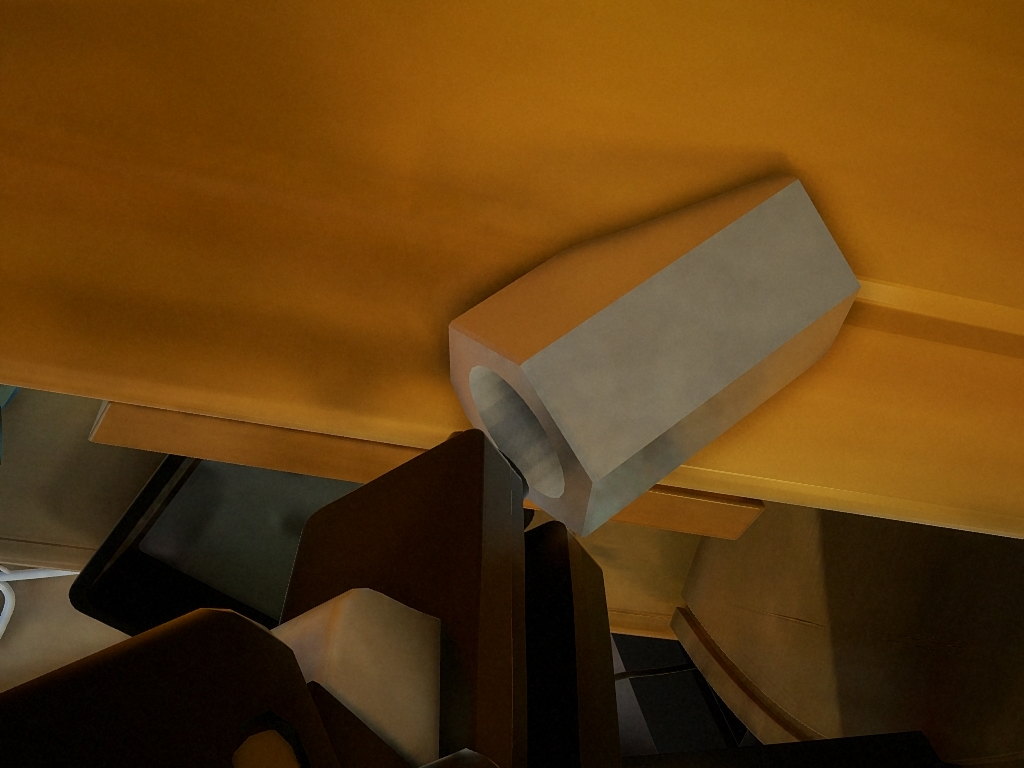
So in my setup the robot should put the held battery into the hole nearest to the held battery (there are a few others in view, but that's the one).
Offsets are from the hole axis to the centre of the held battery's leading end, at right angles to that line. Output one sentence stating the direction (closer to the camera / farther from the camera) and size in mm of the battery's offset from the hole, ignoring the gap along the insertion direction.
The battery is 1.3 mm farther from the camera.
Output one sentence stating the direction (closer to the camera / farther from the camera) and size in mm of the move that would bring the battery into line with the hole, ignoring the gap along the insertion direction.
Move it 1.3 mm closer to the camera.
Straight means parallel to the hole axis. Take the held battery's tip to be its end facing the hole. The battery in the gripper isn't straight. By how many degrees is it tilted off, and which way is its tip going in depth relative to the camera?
7°, tip away from the camera
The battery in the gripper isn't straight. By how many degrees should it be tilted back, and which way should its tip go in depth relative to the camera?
7°, tip toward the camera
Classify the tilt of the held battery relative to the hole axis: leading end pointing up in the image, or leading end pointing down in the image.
Up
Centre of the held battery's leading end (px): [490, 463]
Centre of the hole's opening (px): [515, 432]
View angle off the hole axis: 71°
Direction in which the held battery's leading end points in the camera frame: [0.55, -0.71, 0.44]
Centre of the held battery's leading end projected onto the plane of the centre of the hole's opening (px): [518, 443]
